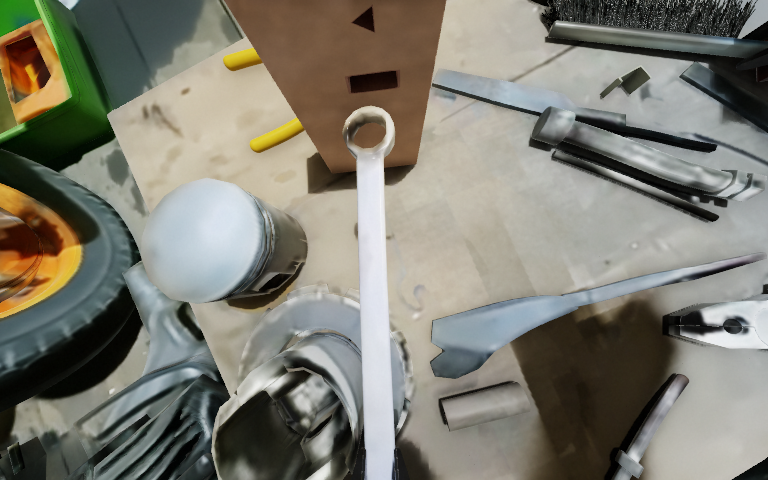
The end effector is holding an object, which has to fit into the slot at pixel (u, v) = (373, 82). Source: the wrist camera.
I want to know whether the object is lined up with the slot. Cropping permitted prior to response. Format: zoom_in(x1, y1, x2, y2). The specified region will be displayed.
zoom_in(120, 0, 570, 450)
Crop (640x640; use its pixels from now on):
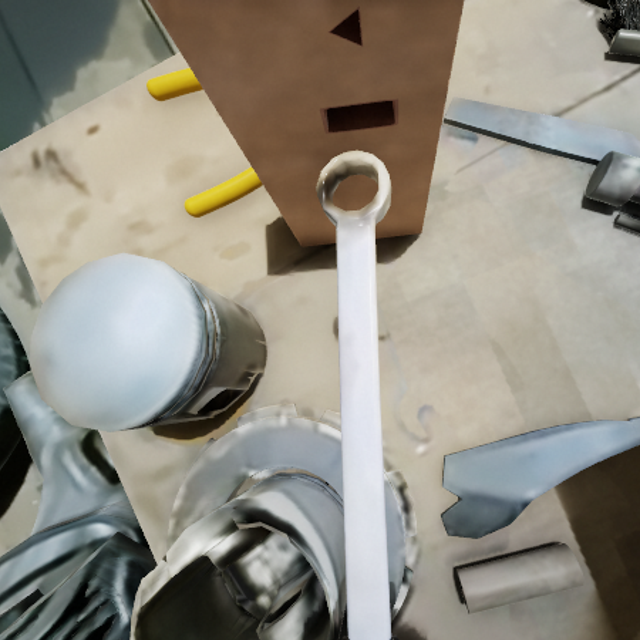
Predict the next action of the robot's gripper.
Swing the object's tail end 4° right and 3° to the near side, pivoting on its leading end. Turn it 4° clockwise, as seen from its tail end. Shift the object 0.26 cm right and 1.37 cm to the far side. Then slide it straight in.
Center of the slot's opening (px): (360, 117)
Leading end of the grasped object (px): (354, 158)
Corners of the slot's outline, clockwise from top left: (323, 109), (395, 99), (395, 124), (328, 133)
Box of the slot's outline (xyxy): [323, 99, 395, 133]
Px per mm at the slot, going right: 3.6
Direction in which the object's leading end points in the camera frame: [-0.03, -1.00, 0.09]
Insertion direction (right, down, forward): [-0.10, -0.98, 0.15]
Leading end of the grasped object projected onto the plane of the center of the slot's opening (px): (345, 73)
